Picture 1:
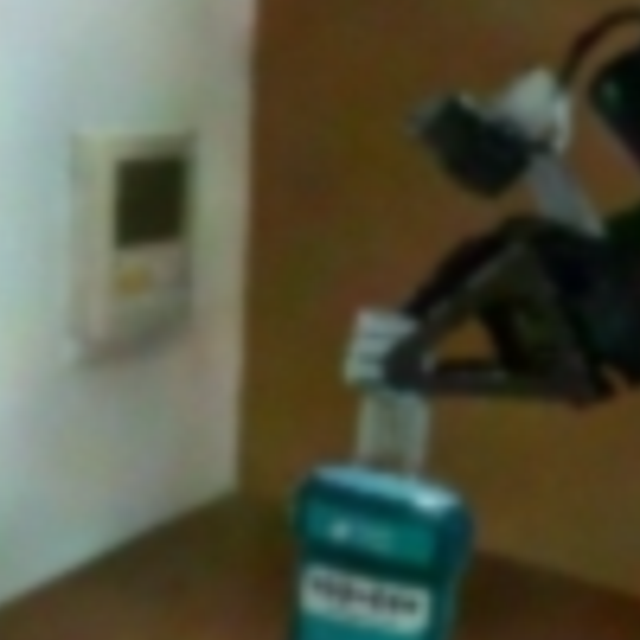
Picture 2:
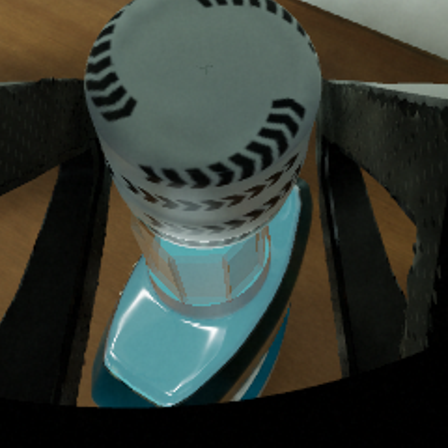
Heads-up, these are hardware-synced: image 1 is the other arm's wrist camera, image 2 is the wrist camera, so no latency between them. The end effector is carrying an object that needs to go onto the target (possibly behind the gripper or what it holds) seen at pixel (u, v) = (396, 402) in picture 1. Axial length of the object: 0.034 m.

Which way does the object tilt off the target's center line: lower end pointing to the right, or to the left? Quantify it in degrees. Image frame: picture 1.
left, 7°
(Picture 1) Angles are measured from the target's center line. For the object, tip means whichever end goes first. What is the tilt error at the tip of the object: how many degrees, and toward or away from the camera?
5° toward the camera
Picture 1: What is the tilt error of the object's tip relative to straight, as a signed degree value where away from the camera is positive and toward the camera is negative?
-5°
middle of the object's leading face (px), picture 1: [383, 392]
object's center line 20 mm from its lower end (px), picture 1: [394, 348]
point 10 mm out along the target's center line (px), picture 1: [398, 380]
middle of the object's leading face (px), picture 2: [207, 162]
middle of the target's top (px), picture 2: [199, 198]
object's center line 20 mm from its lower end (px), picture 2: [206, 114]
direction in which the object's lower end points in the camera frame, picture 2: [-0.08, 0.45, 0.89]
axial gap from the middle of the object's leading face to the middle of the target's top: 3.6 mm
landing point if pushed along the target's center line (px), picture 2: [208, 172]
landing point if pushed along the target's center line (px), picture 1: [382, 399]
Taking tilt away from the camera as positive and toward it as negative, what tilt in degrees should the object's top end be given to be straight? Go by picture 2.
+9°
